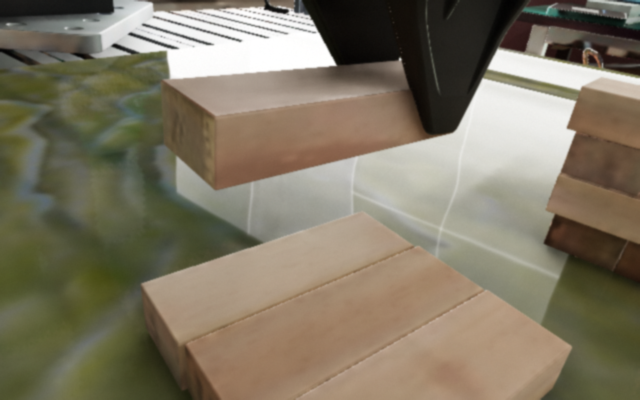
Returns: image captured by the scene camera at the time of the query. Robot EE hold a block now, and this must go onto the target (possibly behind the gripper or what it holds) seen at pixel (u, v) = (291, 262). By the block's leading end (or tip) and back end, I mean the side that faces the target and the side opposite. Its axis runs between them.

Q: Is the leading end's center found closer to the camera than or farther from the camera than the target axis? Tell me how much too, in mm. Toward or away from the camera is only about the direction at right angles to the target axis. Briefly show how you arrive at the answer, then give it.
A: Leading end at (326, 138), target at (291, 262)
Gap along the axis ≈ 34.6 mm
Pushed straight on, it lands at (314, 250)
Its miss has a component of 14.0 px farther from the camera
Scale that way ≈ 2.09 px/mm
Offset = 14.0 / 2.09 = 6.7 mm
=> farther, 6.7 mm
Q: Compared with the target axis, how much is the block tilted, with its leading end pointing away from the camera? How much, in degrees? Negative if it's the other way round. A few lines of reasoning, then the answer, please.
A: If it were straight, the block would be seen about 69° from end-on
It's seen about 68° from end-on
Its back end leans 69 - 68 = 1° closer to the camera, so its leading end points farther from the camera
=> 1
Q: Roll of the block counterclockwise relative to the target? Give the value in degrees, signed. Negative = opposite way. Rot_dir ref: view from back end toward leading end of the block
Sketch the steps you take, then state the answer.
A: Across its leading end, its midline runs from (187, 166) to (421, 119)
Matched to the target, that would run from (185, 164) to (424, 120)
So it's rolled about 2° counterclockwise
=> 2
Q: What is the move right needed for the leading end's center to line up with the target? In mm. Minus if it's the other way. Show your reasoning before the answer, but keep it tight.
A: Leading end at (326, 138), target at (291, 262)
Gap along the axis ≈ 34.6 mm
Pushed straight on, it lands at (314, 250)
Its miss has a component of 22.3 px right
Scale that way ≈ 3.54 px/mm
Offset = 22.3 / 3.54 = 6.3 mm
=> -6.3
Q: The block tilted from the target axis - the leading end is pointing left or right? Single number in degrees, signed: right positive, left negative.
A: -1
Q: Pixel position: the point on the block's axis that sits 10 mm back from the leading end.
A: (330, 100)
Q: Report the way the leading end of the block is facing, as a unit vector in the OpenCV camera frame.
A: [-0.11, 0.87, 0.49]
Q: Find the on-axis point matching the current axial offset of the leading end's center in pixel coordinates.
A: (299, 146)
